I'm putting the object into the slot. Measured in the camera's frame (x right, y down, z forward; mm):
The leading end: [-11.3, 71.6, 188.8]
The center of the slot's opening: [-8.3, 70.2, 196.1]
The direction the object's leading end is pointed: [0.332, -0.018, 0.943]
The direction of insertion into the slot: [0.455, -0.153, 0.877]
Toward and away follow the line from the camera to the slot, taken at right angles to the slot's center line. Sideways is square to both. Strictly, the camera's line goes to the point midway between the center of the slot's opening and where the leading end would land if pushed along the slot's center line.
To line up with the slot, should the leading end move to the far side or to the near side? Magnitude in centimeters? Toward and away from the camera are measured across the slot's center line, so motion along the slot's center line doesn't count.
0.0 cm

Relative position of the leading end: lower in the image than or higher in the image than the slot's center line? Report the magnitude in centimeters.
lower, 0.1 cm

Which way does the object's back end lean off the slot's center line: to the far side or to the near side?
near side
